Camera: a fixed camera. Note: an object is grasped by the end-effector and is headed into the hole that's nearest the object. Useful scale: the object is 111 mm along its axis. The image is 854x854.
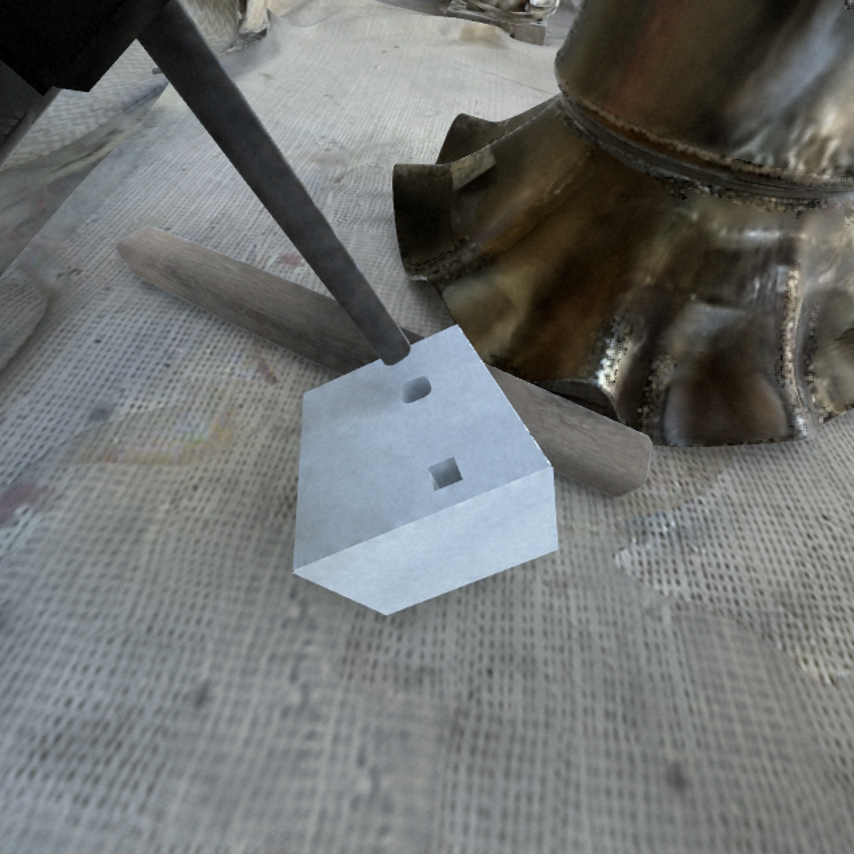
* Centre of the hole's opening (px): (415, 389)
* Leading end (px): (399, 356)
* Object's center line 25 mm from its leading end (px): (323, 250)
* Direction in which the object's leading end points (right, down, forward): [0.51, 0.66, 0.55]
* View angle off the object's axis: 70 degrees
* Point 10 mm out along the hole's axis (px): (400, 360)
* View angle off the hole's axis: 51 degrees
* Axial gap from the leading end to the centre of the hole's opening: 12.5 mm
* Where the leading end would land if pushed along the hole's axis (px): (417, 393)
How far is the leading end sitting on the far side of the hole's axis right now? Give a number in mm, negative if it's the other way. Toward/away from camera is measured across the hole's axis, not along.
-2.0
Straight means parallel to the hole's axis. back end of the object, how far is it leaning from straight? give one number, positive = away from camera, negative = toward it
+12°
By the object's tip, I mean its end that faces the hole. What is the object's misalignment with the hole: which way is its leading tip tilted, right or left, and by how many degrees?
Right, 9 degrees
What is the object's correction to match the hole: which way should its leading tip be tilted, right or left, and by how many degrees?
Left, 9 degrees
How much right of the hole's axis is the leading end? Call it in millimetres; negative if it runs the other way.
0.2
